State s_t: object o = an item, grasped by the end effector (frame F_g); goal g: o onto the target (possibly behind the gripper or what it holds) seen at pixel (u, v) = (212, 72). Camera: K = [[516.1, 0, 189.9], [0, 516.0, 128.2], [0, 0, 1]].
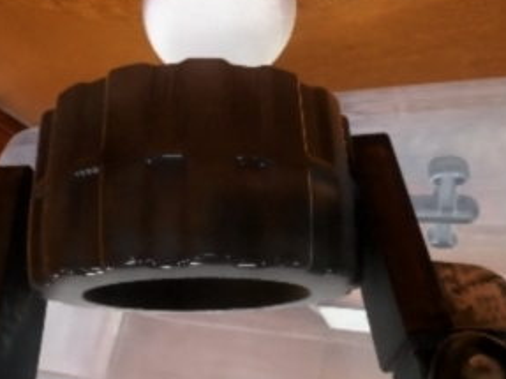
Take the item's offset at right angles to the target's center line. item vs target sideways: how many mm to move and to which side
2.7 mm, right
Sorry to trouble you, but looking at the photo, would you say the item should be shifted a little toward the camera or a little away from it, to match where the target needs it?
away
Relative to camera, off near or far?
Near
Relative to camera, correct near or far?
Far
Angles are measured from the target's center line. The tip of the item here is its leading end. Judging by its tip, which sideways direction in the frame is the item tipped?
Left
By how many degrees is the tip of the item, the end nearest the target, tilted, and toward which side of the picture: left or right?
6° to the left
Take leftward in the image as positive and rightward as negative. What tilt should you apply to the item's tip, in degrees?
-6°
